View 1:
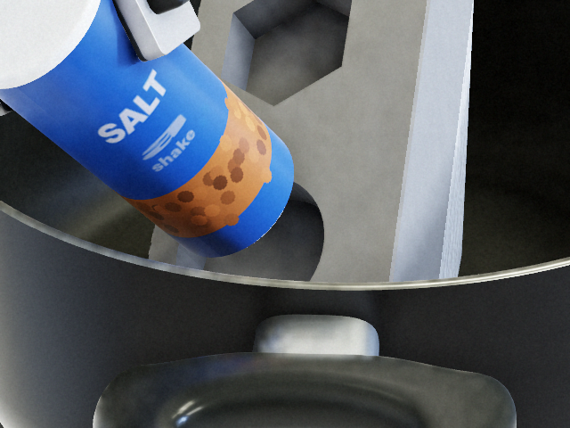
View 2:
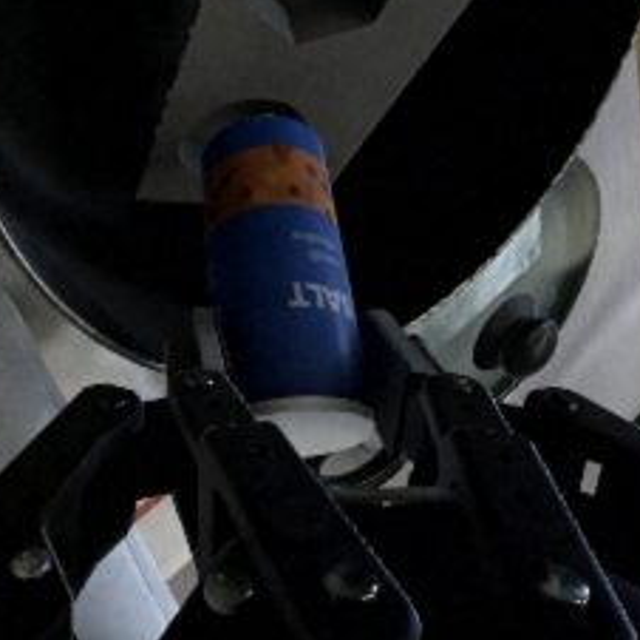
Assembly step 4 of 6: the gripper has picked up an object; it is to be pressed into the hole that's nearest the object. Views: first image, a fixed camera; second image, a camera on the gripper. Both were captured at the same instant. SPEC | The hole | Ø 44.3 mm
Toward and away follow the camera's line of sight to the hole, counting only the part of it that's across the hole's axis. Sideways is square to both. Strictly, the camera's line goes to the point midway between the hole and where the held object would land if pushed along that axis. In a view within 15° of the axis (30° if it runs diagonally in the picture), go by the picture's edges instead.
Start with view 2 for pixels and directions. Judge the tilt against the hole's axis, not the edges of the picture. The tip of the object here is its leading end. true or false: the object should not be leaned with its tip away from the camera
true

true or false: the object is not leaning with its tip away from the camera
false

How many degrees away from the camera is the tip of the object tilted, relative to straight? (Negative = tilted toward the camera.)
5°

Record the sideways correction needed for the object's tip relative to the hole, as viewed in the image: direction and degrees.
Left, 4°

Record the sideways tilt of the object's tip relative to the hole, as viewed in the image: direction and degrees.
Right, 4°

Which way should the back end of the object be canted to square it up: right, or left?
It should be canted right.

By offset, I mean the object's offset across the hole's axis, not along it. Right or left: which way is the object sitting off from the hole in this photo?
right

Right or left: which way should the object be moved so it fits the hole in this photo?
left

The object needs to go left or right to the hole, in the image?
Left

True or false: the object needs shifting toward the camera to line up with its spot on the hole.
False
